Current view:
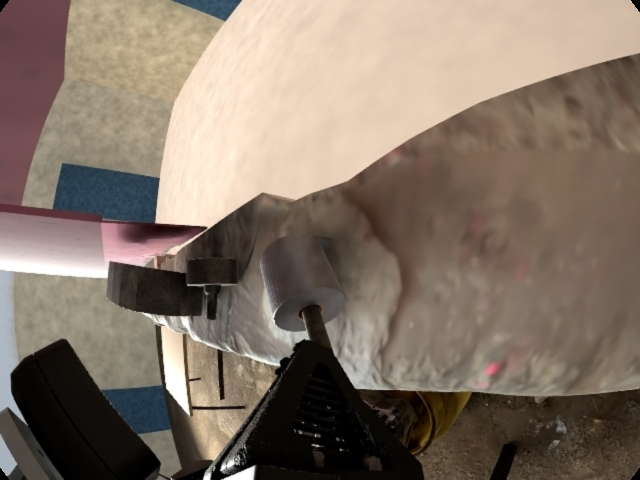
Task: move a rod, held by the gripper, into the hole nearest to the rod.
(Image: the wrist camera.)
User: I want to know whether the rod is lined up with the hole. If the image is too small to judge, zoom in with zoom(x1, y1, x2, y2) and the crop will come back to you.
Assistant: zoom(260, 270, 360, 370)
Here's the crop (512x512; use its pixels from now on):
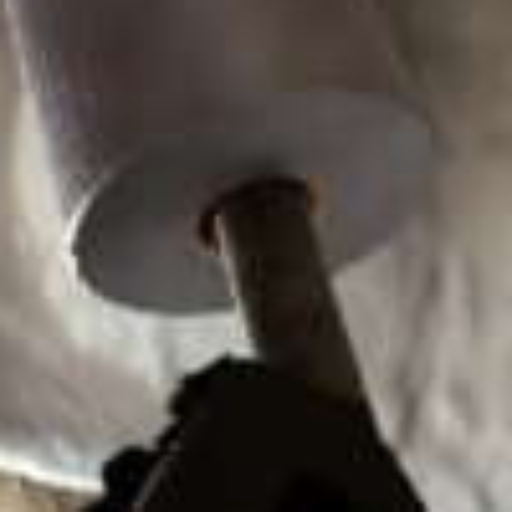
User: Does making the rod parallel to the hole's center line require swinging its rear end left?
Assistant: no
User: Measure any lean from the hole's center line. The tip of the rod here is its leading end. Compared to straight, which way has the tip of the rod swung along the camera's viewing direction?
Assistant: Away from the camera
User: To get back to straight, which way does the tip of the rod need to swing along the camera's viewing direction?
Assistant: Toward the camera
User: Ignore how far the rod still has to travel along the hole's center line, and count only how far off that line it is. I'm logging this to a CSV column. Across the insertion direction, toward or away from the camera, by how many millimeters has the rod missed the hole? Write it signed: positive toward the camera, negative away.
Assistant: 6.8
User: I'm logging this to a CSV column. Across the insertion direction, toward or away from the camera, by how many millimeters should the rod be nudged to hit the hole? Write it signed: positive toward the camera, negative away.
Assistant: -6.8
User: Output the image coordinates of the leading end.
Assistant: (260, 212)
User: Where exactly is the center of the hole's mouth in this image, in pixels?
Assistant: (258, 216)
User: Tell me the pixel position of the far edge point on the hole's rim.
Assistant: (268, 244)
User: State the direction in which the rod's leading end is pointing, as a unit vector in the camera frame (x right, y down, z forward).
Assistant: [-0.23, -0.56, 0.79]
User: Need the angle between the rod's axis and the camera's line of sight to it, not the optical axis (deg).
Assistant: 51
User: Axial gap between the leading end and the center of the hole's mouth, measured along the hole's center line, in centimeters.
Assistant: 0.36 cm
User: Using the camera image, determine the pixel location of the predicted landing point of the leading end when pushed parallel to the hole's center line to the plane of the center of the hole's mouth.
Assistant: (251, 187)
